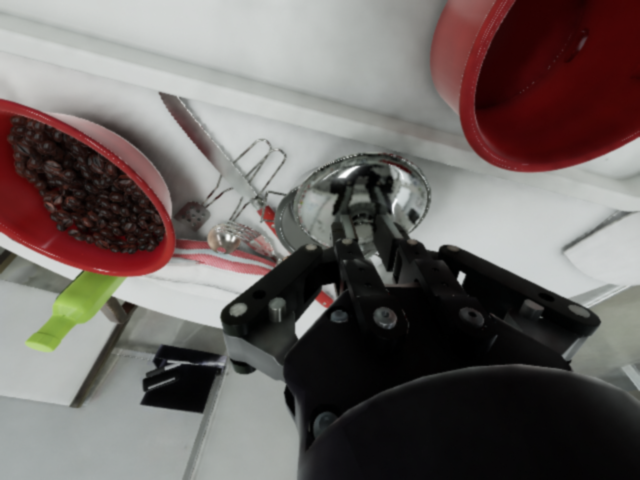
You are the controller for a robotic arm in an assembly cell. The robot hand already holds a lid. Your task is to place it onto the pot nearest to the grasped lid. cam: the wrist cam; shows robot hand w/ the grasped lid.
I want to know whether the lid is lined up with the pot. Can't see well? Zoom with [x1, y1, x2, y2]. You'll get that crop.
[190, 0, 510, 320]
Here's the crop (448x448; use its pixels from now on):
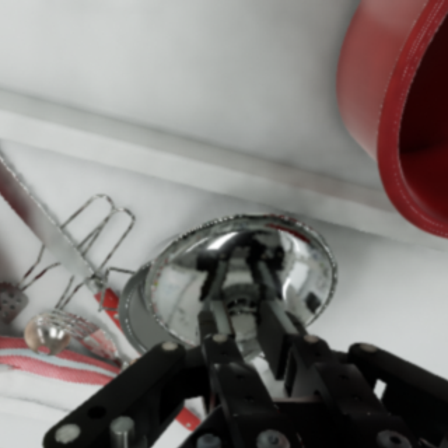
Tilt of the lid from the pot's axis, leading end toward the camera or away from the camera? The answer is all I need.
toward
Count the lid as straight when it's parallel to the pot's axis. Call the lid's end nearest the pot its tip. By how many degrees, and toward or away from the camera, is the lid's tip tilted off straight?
9 degrees, toward the camera.
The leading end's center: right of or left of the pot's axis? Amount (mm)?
right, 22.7 mm
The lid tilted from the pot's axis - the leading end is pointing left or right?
left
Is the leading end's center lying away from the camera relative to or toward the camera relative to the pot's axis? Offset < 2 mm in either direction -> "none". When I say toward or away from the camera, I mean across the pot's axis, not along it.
toward
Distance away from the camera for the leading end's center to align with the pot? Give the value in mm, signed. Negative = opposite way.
33.3
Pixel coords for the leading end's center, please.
(238,294)
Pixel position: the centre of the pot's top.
(198,323)
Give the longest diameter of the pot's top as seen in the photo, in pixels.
164 px
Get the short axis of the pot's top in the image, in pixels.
125 px
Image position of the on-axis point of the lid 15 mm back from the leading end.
(241,316)
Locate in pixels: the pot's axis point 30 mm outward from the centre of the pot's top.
(197,358)
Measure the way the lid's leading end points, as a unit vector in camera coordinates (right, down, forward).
[0.00, -0.79, 0.62]
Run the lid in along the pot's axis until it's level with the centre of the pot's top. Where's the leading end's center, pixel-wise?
(236,275)
